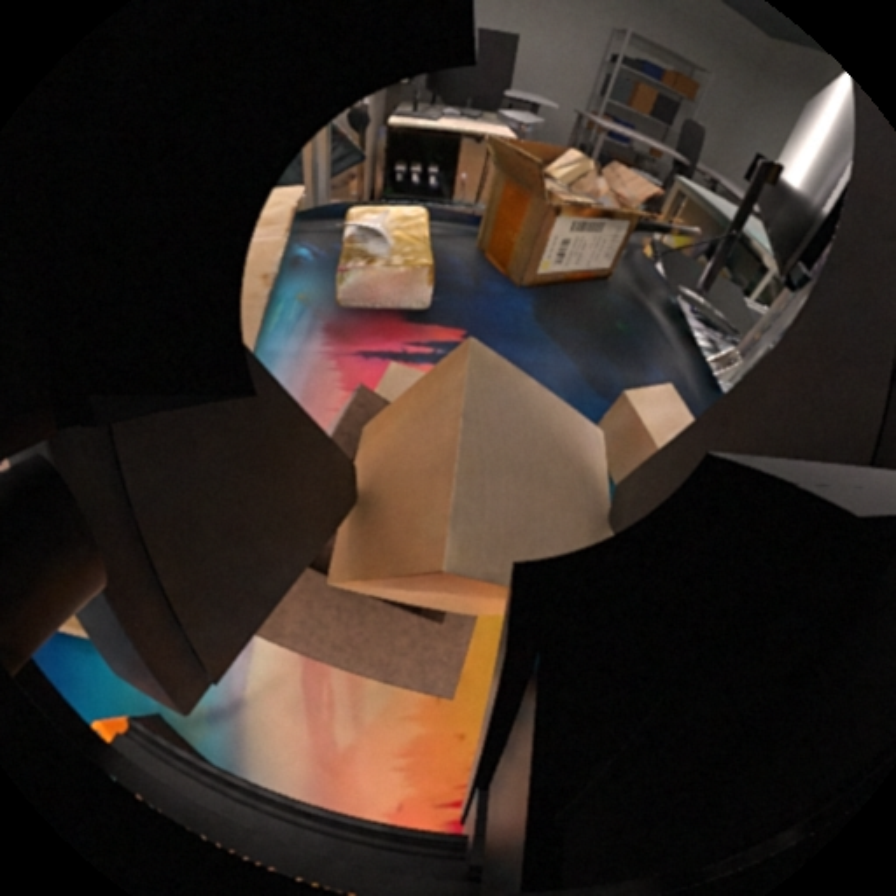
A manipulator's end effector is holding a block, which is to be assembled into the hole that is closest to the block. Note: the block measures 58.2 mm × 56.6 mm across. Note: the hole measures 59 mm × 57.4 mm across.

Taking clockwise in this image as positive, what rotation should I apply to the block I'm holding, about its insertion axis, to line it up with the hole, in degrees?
+10°

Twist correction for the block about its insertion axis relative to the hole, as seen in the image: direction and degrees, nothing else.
clockwise 10°

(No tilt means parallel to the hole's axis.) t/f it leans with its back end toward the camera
false

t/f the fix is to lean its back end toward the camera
true

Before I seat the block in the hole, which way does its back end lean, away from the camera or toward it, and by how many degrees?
Away from the camera, by 4 degrees.
